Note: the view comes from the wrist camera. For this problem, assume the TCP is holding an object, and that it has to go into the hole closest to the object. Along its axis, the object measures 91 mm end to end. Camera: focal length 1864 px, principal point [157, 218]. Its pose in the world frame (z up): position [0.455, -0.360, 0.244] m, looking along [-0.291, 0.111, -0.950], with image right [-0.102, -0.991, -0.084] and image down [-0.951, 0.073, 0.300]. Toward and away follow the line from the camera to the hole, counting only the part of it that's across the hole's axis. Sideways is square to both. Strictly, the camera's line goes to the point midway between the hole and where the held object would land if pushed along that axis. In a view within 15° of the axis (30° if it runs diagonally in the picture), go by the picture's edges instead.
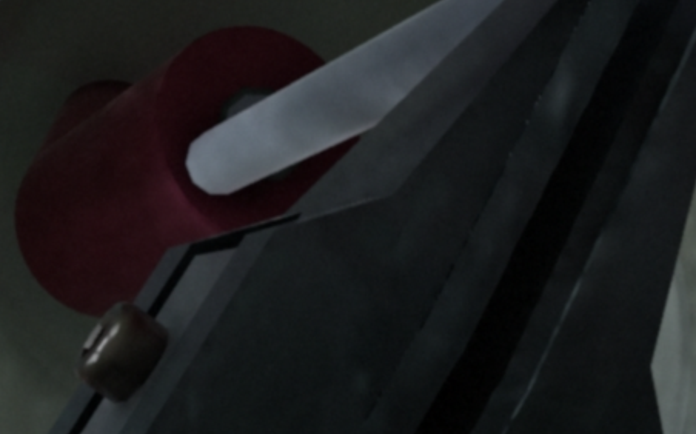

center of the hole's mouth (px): [262, 133]
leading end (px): [213, 164]
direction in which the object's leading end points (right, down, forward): [-0.34, 0.16, 0.93]
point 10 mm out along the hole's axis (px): [307, 107]
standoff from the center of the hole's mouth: 1 mm
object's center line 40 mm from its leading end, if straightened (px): [420, 45]
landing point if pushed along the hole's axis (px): [208, 167]
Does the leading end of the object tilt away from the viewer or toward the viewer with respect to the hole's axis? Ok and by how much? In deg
away, 5°
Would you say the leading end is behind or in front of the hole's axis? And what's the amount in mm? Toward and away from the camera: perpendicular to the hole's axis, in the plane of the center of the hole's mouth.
in front, 8 mm
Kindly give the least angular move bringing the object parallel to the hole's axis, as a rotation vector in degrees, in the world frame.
[4, 3, 0]
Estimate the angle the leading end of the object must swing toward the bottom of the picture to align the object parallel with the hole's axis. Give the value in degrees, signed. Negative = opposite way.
1
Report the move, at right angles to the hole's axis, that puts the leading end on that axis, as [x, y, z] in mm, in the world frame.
[1.9, -5.5, -4.8]
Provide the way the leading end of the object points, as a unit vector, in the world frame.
[-0.39, 0.45, -0.81]
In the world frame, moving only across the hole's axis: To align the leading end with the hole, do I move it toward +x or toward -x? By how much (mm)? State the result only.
+x, 2 mm
